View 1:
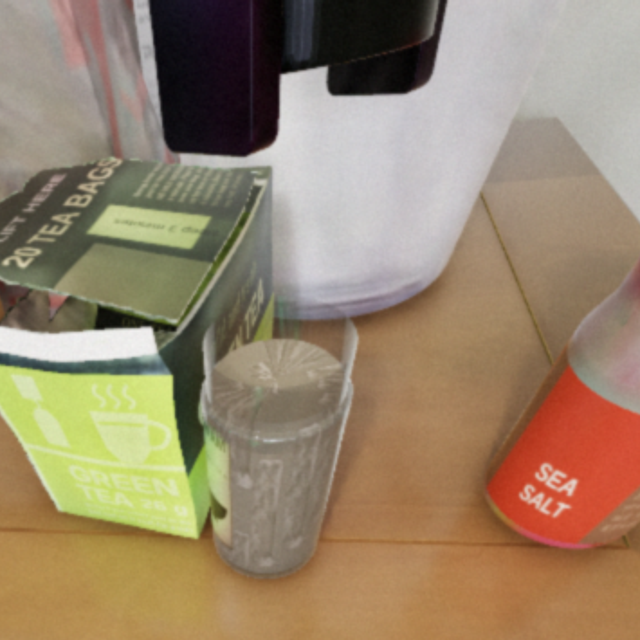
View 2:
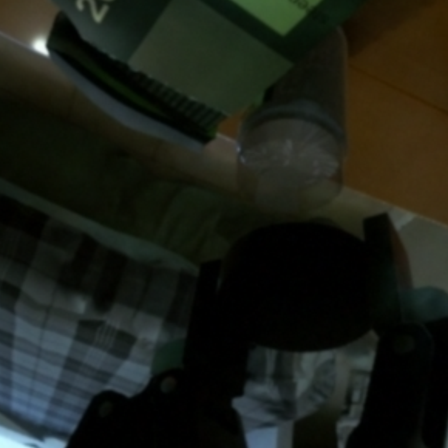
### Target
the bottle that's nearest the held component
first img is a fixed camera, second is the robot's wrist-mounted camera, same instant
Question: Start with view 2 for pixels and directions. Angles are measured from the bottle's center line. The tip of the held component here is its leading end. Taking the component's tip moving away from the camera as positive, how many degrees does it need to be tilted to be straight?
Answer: -8°
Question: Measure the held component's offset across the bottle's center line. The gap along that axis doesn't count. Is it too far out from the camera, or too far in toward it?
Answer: Too far in toward the camera, 11.8 mm.
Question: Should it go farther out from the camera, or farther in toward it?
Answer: Farther out from the camera, 11.8 mm.
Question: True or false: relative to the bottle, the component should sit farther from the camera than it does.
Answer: True
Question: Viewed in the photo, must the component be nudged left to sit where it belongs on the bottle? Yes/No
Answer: Yes
